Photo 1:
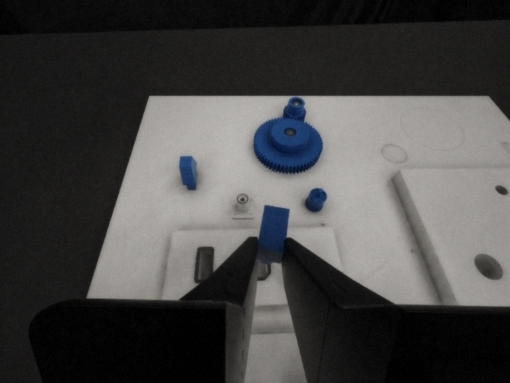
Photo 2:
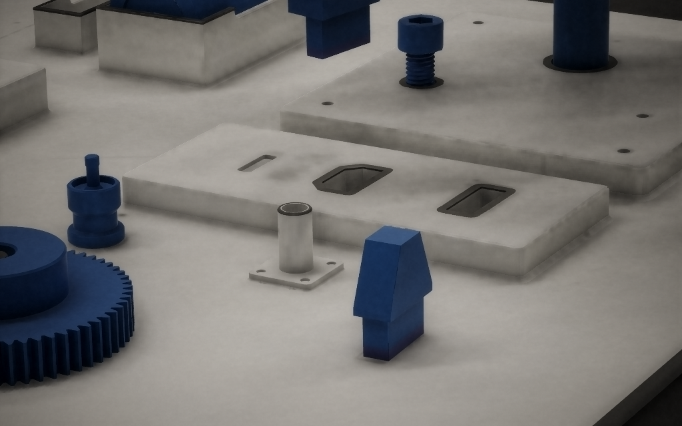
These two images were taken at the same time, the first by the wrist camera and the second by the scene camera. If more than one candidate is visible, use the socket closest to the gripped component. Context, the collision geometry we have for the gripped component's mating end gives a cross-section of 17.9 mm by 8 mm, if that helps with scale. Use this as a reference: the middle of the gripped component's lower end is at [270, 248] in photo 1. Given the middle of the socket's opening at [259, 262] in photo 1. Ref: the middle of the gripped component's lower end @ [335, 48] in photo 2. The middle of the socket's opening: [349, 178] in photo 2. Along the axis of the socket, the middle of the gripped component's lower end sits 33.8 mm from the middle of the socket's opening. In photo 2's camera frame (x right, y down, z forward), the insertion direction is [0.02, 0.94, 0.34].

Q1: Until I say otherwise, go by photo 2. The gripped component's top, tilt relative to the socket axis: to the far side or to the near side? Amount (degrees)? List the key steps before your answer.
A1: If it were straight, the gripped component would be seen about 73° from end-on
It's seen about 72° from end-on
Its top leans 73 - 72 = 1° to the near side, so its leading end points to the far side
Final answer: 1 degree to the near side
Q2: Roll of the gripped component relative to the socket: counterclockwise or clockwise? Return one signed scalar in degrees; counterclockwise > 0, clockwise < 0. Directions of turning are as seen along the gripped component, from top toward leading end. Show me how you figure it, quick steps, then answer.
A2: Across its leading end, its midline runs from [324, 45] to [346, 51]
Matched to the socket, that would run from [321, 46] to [349, 50]
So it's rolled about 14° clockwise
Final answer: -14
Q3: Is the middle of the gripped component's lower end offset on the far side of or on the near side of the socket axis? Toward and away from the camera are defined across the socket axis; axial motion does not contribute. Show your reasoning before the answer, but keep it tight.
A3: Photo 2: leading end at [335, 48], socket at [349, 178]
Photo 1: leading end at [270, 248], socket at [259, 262]
Let g be the gap along the axis, d the offset away from photo 2's camera, and s the offset to the right in photo 2
s ≈ -2.9 mm
In photo 2 it looks 33.0 mm out along the axis: 0.94 g + 0.33 d = 33.0
In photo 1 it looks 8.3 mm out along the axis: 0.26 g - 0.72 d - 0.65 s = 8.3
Solving: g = 33.9 mm, d = 3.3 mm
Final answer: Far side
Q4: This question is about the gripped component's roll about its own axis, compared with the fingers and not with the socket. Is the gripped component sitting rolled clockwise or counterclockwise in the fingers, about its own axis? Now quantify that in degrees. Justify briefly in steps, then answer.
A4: Across its leading end, its midline runs from [324, 45] to [346, 51]
Square in the fingers, that would run from [322, 46] to [348, 50]
So it's rolled about 10° clockwise
Final answer: 10 degrees clockwise
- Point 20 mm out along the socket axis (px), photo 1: [261, 253]
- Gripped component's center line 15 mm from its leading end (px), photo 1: [272, 237]
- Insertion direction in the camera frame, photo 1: [-0.02, 0.52, 0.85]
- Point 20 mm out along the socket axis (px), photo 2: [347, 104]
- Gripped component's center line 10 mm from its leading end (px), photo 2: [334, 10]
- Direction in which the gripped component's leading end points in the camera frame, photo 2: [0.02, 0.93, 0.37]
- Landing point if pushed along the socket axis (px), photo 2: [338, 174]
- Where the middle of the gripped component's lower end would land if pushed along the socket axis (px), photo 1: [266, 264]
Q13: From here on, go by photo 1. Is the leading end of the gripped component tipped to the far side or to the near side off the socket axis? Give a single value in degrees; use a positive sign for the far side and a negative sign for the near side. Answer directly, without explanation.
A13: -1
